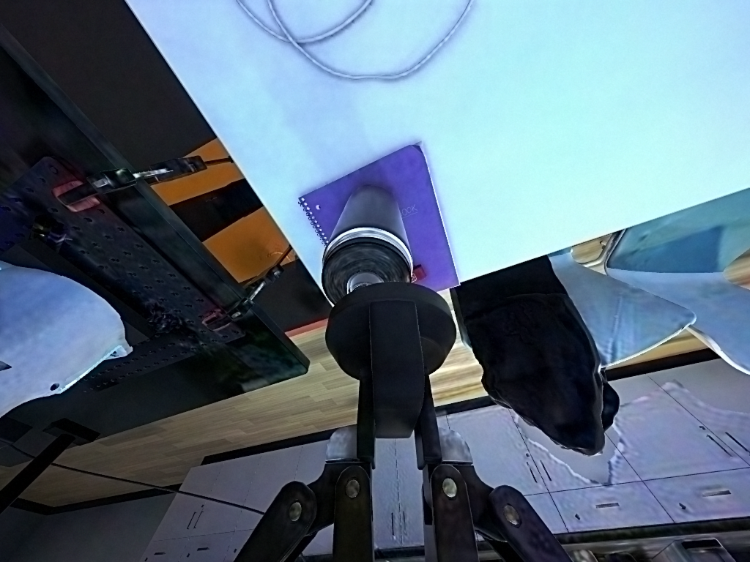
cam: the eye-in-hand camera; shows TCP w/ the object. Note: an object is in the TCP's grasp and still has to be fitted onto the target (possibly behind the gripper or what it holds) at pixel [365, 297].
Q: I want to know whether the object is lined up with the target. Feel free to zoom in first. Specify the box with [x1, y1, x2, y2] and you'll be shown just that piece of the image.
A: [260, 250, 520, 510]
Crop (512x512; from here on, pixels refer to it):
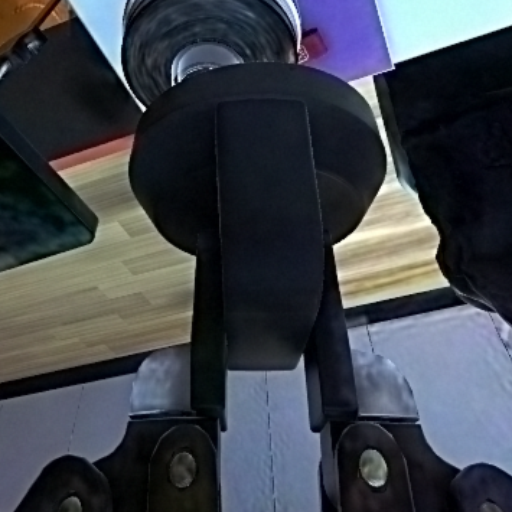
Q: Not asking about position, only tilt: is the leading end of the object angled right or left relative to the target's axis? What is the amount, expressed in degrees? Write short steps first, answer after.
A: Leading end at (254, 148)
50 mm back along its center line: (266, 320)
If it were straight, that would be at (263, 303)
The difference has a component of 4.7 px right
At about 4.31 px/mm, that's 4.7 / 4.31 = 1.1 mm
Its back end leans asin(1.1 / 50) = 1° that way, so its leading end points left
Answer: Left, 1 deg
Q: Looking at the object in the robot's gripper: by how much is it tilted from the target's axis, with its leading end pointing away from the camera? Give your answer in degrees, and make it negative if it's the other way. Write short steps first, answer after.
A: If it were straight, the object would be seen about 44° from end-on
It's seen about 53° from end-on
Its back end leans 53 - 44 = 9° away from the camera, so its leading end points towards the camera
Answer: -9
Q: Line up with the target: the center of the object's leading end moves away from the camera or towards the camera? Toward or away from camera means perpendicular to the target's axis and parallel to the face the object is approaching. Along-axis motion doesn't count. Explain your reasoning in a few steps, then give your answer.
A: Leading end at (254, 148), target at (207, 93)
Gap along the axis ≈ 33.9 mm
Pushed straight on, it lands at (251, 86)
Its miss has a component of 7.8 px towards the camera
Scale that way ≈ 2.09 px/mm
Offset = 7.8 / 2.09 = 3.7 mm
Answer: Away
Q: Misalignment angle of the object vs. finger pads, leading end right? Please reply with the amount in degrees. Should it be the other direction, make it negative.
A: -1
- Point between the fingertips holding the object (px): (262, 246)
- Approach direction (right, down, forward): [0.01, -0.54, 0.84]
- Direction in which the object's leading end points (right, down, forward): [-0.01, -0.67, 0.74]
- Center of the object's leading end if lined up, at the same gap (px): (202, 156)
